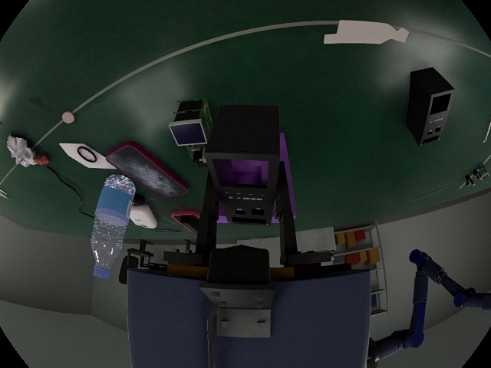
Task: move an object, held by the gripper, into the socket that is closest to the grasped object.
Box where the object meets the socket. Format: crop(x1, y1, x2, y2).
crop(100, 90, 330, 320)
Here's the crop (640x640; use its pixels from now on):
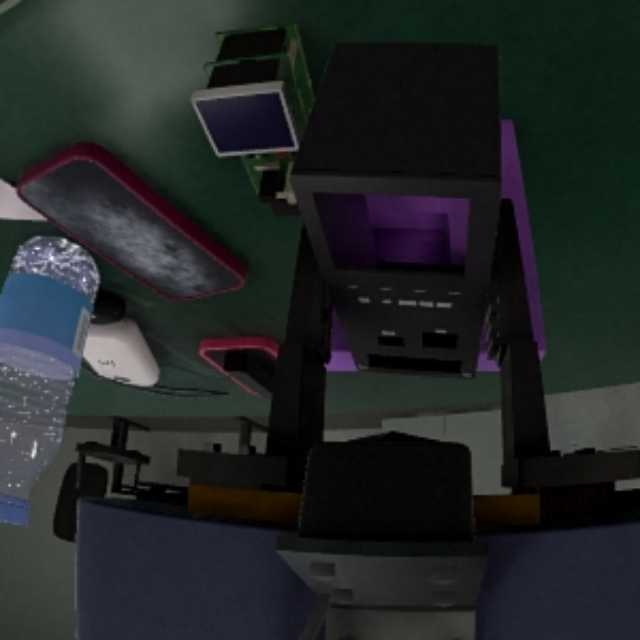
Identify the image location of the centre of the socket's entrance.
(398, 260)
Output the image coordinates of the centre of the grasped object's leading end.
(421, 318)
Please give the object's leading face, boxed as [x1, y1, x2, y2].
[356, 263, 480, 380]
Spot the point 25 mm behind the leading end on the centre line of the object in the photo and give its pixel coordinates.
(418, 281)
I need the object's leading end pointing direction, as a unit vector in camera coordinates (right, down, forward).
[0.06, 0.55, 0.83]
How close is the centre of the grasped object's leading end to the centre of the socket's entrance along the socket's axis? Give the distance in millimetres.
4.8 mm
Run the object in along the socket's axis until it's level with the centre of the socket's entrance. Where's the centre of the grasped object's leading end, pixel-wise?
(420, 323)
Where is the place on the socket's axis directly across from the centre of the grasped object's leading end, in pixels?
(398, 253)
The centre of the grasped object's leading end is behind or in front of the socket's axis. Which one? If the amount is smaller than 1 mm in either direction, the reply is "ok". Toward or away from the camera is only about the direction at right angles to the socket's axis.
In front
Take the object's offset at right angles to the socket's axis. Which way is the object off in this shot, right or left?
It's off to the right.
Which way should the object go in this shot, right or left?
It should go left.
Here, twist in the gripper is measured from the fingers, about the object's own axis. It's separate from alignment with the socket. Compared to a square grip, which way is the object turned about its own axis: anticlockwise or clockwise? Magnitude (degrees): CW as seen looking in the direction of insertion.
5 degrees clockwise
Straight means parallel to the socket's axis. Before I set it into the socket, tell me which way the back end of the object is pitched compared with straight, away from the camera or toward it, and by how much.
Away from the camera by 3°
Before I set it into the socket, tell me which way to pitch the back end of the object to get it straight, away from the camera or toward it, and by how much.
Toward the camera by 3°
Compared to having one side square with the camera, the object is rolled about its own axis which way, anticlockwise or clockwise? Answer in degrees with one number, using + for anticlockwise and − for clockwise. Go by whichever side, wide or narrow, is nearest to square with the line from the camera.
-9
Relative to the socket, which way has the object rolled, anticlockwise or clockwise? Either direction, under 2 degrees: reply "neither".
Clockwise
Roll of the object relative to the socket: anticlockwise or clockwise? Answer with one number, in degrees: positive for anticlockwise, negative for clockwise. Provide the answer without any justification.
-6
